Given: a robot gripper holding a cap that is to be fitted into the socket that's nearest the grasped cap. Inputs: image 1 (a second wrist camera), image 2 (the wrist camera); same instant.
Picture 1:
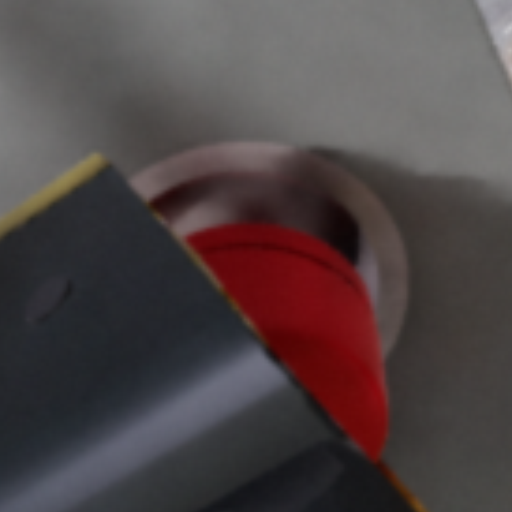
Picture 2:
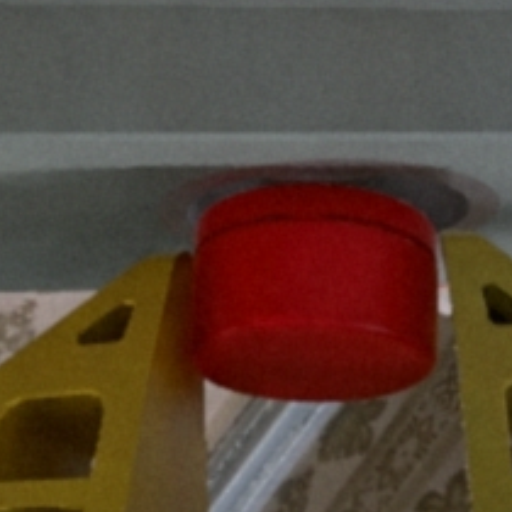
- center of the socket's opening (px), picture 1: (237, 298)
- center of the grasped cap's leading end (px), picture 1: (248, 320)
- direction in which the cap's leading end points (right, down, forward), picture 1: [0.05, -0.44, 0.90]
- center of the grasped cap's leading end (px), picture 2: (315, 238)
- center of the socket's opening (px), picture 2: (327, 215)
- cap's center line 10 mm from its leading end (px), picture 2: (313, 314)
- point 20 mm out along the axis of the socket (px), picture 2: (332, 377)
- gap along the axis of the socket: 3 mm
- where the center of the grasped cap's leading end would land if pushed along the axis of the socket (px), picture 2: (314, 216)
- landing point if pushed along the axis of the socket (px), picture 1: (245, 306)

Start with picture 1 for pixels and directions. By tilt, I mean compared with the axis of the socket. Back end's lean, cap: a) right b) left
b

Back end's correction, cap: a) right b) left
a

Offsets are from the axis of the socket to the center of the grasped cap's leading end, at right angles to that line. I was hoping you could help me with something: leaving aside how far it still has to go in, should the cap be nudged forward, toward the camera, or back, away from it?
forward

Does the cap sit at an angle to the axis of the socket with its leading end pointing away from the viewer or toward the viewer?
toward

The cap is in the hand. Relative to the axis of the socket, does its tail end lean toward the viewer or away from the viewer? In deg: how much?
6° away

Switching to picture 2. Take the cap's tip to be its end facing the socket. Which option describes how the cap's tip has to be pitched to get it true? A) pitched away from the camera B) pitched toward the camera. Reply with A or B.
B

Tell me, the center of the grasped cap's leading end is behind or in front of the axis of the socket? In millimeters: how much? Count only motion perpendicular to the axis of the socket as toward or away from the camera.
0 mm

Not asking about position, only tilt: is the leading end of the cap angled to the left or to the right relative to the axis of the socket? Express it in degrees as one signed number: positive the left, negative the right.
-3

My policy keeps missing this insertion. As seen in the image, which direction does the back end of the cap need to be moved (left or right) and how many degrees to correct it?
Right, 3 degrees
